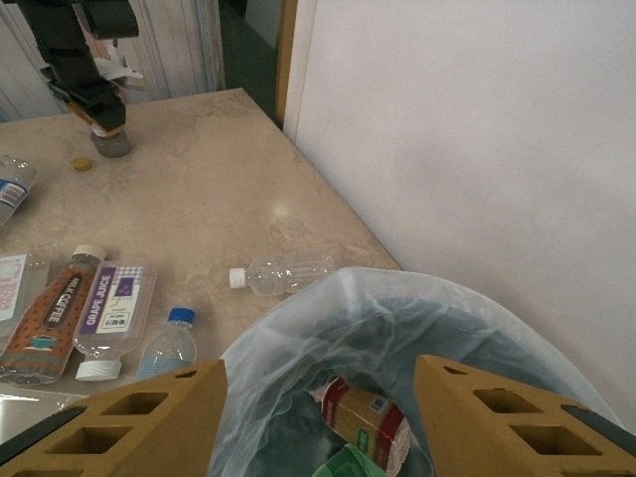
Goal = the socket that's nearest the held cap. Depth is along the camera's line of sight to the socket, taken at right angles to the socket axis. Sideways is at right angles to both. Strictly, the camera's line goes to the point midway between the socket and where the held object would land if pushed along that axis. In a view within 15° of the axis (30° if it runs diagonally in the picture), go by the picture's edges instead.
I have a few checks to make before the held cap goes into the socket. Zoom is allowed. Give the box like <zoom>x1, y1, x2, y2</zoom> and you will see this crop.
<zoom>60, 70, 160, 170</zoom>
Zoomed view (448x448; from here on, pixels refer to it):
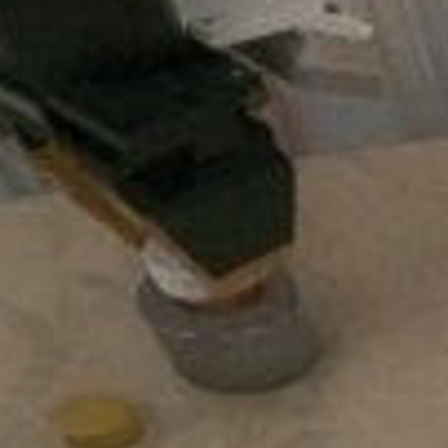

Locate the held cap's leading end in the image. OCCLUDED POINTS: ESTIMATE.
[198, 275]

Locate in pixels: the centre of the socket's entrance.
[218, 292]

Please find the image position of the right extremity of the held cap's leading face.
[239, 268]

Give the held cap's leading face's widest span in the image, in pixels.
85

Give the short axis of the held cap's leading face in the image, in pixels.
48

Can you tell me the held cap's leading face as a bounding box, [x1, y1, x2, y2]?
[156, 251, 240, 300]

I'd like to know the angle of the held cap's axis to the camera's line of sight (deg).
52

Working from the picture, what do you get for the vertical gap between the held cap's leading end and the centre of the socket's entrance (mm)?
8.9
